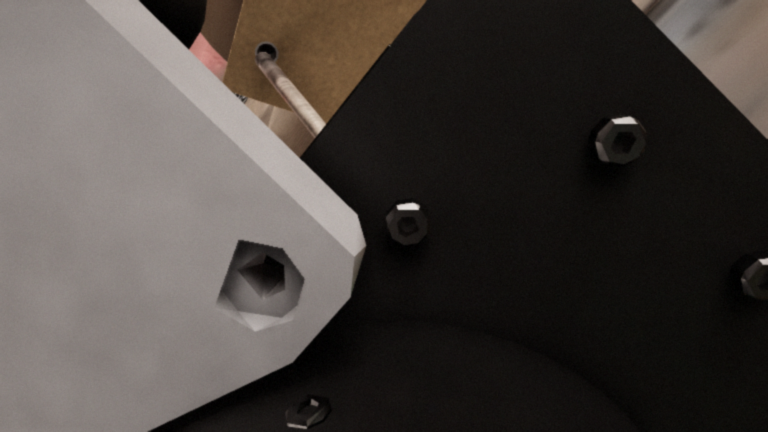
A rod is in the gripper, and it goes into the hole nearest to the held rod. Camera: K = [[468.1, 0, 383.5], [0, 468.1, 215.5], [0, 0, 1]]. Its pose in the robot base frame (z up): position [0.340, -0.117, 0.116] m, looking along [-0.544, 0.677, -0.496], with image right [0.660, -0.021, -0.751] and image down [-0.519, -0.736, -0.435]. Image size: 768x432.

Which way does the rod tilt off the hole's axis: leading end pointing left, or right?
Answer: Left

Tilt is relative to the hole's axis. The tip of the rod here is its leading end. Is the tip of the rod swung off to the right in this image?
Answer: No.

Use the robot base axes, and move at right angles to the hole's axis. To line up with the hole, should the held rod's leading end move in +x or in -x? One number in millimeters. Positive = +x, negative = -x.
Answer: 2.4

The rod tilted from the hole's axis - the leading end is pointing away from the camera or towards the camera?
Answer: Towards

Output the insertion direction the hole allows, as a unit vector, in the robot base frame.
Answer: [-0.22, 0.98, 0.00]

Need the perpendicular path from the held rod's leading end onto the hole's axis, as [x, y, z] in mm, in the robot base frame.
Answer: [2.4, 0.5, -0.6]

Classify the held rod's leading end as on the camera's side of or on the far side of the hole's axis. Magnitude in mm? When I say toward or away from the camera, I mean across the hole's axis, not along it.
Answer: Far side, 2.0 mm

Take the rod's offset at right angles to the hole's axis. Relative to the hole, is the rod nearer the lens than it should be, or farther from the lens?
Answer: Farther
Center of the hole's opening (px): (266, 53)
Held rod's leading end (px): (262, 59)
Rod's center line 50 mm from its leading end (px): (314, 123)
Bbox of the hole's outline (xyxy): [257, 43, 276, 62]
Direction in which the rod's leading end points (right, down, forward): [-0.53, -0.66, 0.53]
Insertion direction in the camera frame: [-0.16, -0.61, 0.78]
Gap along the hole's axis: 3.0 mm
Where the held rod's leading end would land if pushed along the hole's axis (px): (262, 56)
